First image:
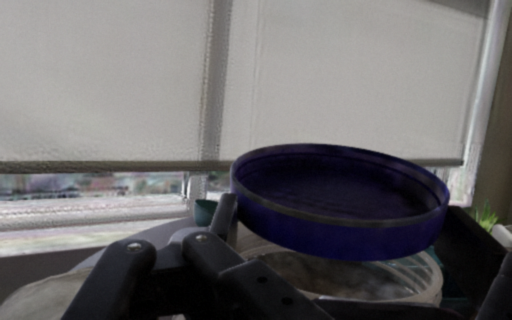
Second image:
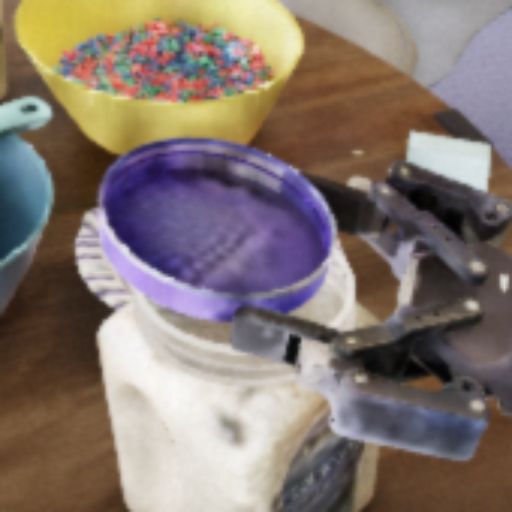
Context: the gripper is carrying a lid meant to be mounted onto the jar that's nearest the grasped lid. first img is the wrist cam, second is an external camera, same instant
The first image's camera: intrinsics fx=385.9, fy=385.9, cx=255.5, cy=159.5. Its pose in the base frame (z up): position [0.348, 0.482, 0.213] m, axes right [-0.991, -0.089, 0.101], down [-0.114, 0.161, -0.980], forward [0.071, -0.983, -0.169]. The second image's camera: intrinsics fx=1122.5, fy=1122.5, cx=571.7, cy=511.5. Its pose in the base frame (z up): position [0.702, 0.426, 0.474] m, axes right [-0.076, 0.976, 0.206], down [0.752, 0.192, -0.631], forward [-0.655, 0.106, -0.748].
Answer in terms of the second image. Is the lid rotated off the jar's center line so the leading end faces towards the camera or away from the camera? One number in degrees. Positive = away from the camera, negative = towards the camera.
4.6
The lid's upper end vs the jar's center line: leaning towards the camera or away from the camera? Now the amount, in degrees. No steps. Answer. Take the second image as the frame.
Towards, 4.6°
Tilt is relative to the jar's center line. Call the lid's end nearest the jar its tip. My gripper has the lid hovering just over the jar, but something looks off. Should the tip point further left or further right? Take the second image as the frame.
Further right.
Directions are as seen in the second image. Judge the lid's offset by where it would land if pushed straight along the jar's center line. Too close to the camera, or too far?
Too far.
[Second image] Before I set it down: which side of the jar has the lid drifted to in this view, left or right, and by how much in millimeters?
Left, 11.4 millimeters
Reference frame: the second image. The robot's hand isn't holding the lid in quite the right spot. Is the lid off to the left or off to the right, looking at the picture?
It's off to the left.
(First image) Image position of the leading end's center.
(330, 206)
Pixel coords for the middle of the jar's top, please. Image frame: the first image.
(328, 246)
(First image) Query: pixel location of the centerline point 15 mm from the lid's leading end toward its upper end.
(334, 175)
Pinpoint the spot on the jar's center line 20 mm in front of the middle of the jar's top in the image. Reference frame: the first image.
(334, 201)
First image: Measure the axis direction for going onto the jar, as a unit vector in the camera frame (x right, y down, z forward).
[-0.10, 0.98, 0.17]
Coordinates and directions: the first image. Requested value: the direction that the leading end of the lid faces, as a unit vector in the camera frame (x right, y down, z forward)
[-0.05, 0.95, 0.31]
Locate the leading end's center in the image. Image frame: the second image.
(217, 243)
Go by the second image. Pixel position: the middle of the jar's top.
(246, 277)
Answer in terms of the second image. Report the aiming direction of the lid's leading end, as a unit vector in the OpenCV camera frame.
[-0.35, 0.56, 0.75]
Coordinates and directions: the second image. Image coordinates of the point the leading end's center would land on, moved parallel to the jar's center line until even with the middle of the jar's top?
(218, 270)
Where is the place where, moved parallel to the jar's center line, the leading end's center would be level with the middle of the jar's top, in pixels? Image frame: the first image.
(326, 236)
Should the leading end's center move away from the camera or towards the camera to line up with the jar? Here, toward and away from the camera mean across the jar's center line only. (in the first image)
Towards
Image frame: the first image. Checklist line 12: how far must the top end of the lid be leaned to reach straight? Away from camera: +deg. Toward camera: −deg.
9.0°
